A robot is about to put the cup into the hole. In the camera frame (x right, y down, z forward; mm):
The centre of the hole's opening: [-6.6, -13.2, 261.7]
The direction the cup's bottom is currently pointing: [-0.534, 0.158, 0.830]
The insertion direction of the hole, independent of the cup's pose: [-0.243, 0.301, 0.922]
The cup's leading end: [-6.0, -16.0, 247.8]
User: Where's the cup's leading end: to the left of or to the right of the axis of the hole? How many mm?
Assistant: left, 2.8 mm
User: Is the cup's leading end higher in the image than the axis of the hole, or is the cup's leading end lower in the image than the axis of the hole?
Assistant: lower
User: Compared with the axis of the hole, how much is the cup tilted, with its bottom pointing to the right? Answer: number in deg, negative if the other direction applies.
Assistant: -18
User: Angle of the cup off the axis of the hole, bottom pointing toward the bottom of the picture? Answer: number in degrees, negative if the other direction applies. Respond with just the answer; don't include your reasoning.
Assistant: -6
